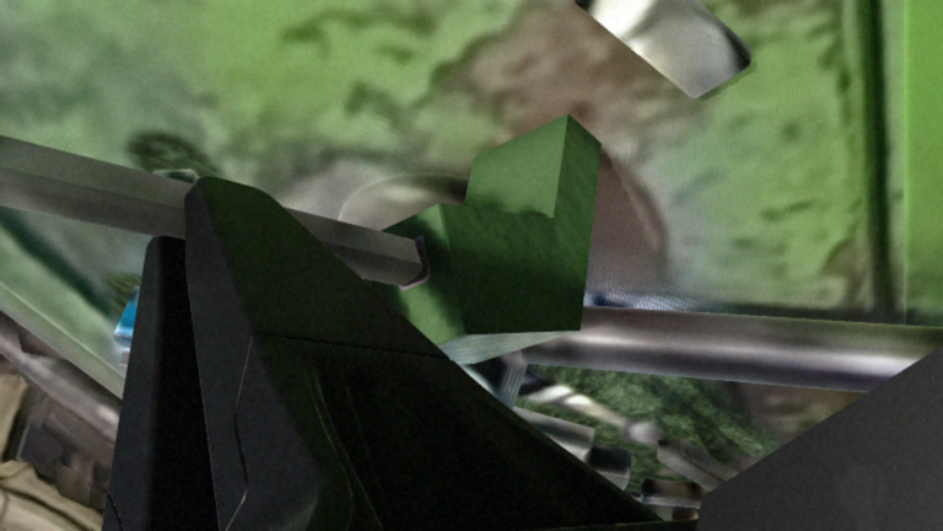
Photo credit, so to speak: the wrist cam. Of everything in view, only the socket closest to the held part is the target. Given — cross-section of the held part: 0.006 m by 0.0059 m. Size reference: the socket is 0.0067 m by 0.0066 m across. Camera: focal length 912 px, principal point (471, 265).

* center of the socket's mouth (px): (410, 264)
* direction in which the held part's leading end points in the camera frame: [0.68, 0.16, 0.71]

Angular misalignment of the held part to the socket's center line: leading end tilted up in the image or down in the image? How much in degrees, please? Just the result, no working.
down, 7.3 degrees

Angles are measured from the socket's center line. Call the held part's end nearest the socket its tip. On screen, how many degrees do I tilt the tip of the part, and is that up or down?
7.3°, up
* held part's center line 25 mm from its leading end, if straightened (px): (290, 259)
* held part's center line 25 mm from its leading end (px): (284, 236)
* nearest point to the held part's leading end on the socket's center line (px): (402, 263)

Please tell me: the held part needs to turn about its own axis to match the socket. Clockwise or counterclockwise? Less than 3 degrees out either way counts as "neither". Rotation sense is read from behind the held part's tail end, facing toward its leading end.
clockwise

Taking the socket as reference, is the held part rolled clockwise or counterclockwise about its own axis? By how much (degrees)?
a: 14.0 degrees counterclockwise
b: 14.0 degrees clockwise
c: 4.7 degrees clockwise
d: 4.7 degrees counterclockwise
a

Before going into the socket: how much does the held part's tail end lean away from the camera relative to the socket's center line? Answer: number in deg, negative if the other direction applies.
4.7
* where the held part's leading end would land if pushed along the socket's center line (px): (418, 265)

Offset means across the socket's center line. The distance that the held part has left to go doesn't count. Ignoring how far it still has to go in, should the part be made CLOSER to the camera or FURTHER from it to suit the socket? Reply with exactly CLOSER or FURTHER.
FURTHER

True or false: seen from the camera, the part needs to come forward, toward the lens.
False
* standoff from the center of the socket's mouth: 1.9 mm

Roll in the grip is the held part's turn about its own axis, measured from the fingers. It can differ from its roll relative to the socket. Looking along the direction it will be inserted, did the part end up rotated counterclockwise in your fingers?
No
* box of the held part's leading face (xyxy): [394, 240, 426, 289]
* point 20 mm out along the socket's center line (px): (319, 259)
